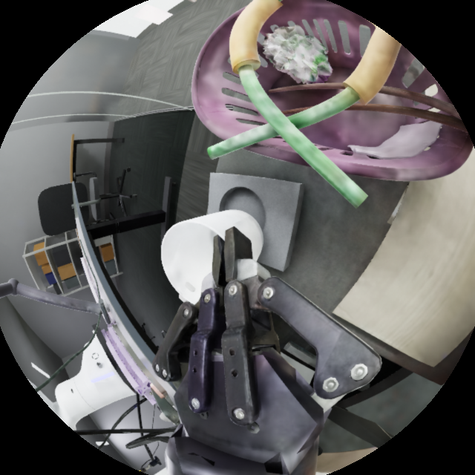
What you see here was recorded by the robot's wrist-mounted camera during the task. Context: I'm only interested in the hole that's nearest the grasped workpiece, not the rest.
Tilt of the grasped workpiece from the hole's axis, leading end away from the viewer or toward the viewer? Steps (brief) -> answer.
Leading end at (236, 237)
50 mm back along its center line: (216, 252)
If it were straight, that would be at (205, 250)
The difference has a component of 8.8 px toward the viewer
At about 0.72 px/mm, that's 8.8 / 0.72 = 12.2 mm
Its rear end leans asin(12.2 / 50) = 14° that way, so its leading end points away from the viewer
So: away
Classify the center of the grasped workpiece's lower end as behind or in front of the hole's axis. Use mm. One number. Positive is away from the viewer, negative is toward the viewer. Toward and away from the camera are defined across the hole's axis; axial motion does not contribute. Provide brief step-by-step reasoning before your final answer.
Leading end at (236, 237), hole at (240, 214)
Gap along the axis ≈ 13.3 mm
Pushed straight in, it lands at (242, 234)
Its miss has a component of 4.1 px away from the viewer
Scale that way ≈ 0.67 px/mm
Offset = 4.1 / 0.67 = 6.1 mm
So: 6.1
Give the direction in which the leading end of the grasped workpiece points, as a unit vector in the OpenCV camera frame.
[0.34, -0.28, 0.90]
